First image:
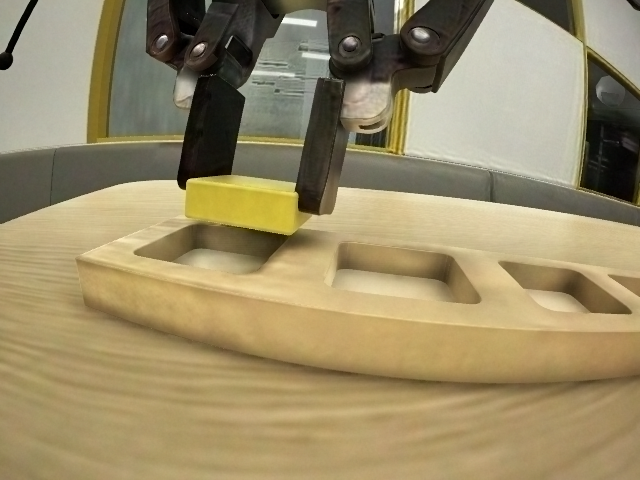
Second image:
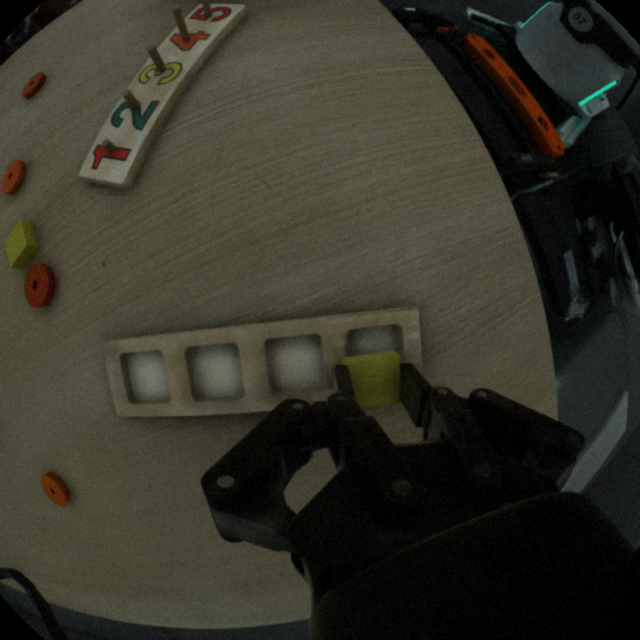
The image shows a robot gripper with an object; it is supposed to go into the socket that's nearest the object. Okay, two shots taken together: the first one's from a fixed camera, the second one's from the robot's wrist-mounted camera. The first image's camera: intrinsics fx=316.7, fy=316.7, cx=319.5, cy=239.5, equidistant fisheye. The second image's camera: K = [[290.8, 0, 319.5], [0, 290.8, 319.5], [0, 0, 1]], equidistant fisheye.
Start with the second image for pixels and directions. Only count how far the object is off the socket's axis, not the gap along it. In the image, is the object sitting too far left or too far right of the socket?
Left

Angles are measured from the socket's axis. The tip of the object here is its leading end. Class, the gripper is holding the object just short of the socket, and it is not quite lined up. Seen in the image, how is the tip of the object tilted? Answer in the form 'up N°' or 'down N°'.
up 3°

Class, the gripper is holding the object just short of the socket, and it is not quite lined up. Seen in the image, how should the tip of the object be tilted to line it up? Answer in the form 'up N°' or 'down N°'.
down 3°

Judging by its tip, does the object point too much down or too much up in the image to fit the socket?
up

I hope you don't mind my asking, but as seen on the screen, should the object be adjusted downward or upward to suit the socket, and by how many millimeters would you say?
Upward, 12.5 mm

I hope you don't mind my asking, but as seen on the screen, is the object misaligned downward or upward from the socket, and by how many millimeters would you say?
Downward, 12.5 mm

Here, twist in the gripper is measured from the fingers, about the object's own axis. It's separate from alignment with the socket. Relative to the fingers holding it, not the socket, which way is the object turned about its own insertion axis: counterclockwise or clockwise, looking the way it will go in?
Counterclockwise

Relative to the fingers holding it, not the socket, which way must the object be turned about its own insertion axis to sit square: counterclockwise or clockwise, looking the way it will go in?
Clockwise

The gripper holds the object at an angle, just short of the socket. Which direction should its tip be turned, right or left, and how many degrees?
Left, 3 degrees

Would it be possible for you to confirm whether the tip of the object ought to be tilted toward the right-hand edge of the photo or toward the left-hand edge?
It ought to be tilted toward the left-hand edge.
